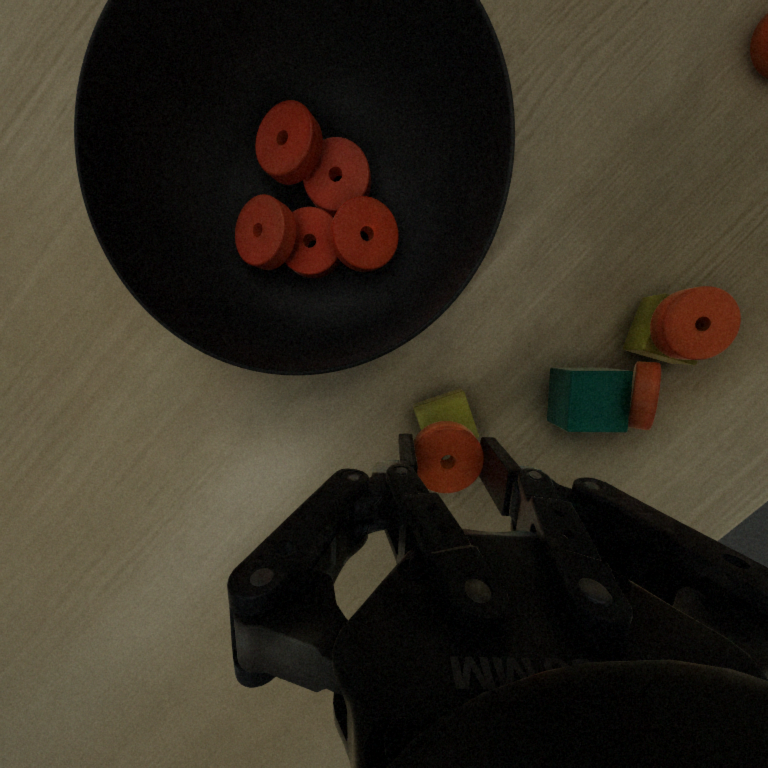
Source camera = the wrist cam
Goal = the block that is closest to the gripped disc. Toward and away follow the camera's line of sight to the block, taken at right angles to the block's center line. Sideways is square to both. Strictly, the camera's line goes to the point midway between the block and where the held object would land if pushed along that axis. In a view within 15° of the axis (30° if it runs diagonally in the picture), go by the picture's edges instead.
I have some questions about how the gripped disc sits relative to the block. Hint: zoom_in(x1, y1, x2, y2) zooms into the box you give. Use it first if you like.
zoom_in(360, 330, 540, 510)
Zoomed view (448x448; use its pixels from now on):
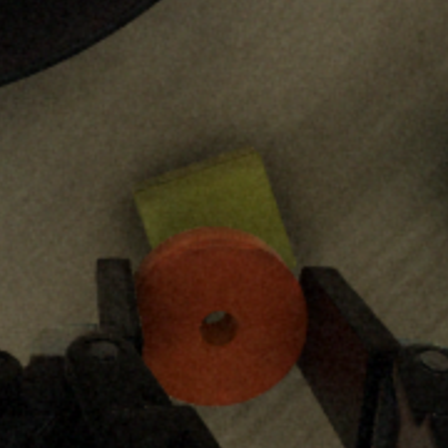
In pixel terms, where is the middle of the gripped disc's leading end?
(209,305)
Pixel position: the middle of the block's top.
(215,230)
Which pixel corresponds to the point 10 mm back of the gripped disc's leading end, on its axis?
(218,327)
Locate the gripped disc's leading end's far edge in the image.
(244,374)
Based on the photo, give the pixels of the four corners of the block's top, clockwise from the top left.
(131,193), (259,149), (299,268), (172,309)
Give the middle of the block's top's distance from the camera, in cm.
19.1 cm
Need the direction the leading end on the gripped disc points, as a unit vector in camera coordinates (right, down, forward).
[0.00, -0.23, 0.97]
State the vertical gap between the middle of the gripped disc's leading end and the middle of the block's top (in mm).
19.5
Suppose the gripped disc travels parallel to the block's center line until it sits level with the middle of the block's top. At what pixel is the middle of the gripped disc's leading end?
(198,277)
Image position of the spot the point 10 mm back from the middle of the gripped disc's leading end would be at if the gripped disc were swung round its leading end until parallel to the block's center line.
(216,322)
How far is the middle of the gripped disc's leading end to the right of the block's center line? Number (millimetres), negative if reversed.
-8.6
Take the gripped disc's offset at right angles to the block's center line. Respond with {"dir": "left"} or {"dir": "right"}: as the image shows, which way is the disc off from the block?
{"dir": "left"}
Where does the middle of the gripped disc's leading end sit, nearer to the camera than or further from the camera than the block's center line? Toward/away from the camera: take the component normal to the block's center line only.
further
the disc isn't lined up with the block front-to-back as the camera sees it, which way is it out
back, away from the camera
